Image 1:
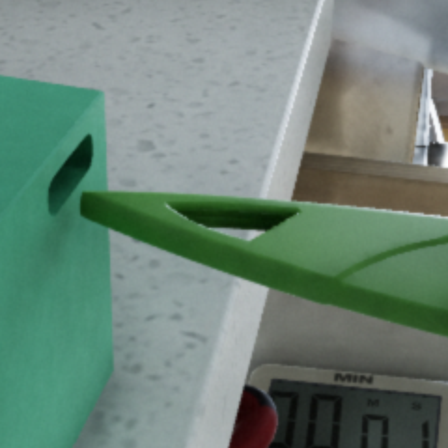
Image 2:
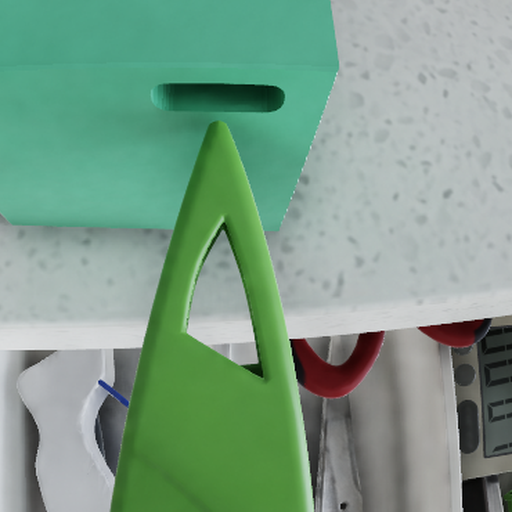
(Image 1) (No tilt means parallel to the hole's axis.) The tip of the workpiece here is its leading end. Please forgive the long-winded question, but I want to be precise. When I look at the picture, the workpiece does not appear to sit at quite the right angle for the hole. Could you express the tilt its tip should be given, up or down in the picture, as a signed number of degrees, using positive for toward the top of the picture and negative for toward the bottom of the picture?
-3°
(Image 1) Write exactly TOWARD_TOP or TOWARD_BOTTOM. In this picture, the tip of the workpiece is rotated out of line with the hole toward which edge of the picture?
TOWARD_TOP
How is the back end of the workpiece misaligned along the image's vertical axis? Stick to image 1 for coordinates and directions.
Tilted down
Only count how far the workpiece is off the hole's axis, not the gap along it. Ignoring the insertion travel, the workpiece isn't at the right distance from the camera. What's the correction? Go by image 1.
Bring it closer to the camera.
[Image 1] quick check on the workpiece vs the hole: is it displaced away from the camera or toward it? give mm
away from the camera, 3.1 mm
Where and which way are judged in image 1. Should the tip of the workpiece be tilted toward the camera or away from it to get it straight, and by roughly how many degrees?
Away from the camera, 2°
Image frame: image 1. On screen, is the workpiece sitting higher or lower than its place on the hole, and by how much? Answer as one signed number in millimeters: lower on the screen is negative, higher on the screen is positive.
-3.9 mm
